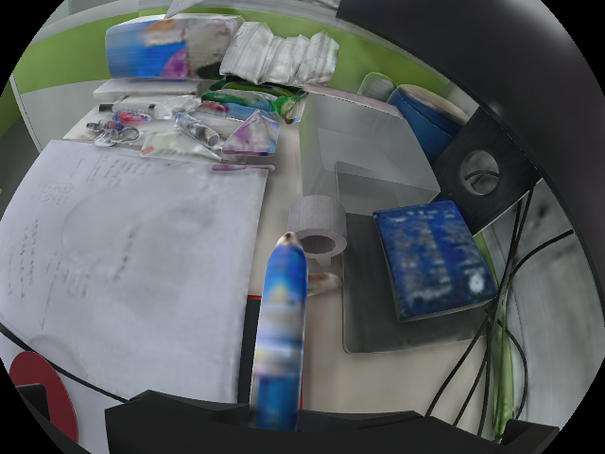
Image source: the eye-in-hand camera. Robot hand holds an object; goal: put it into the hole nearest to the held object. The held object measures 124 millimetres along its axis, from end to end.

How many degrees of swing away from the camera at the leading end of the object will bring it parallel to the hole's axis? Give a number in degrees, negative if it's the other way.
0
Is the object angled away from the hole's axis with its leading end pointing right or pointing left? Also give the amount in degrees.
right, 1°
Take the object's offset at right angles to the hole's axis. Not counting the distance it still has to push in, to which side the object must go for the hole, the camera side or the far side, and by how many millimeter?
To the far side, 13.4 mm.
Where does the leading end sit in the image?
(290, 234)
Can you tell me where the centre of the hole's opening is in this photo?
(316, 245)
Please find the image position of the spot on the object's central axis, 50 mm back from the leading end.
(282, 315)
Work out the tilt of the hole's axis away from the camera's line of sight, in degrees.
61°
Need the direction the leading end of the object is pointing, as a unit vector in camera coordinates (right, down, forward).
[0.07, -0.83, 0.56]
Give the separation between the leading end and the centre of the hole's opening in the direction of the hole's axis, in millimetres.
0.8 mm
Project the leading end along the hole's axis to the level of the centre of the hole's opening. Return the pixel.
(290, 233)
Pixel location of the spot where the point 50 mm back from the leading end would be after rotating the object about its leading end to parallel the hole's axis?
(283, 315)
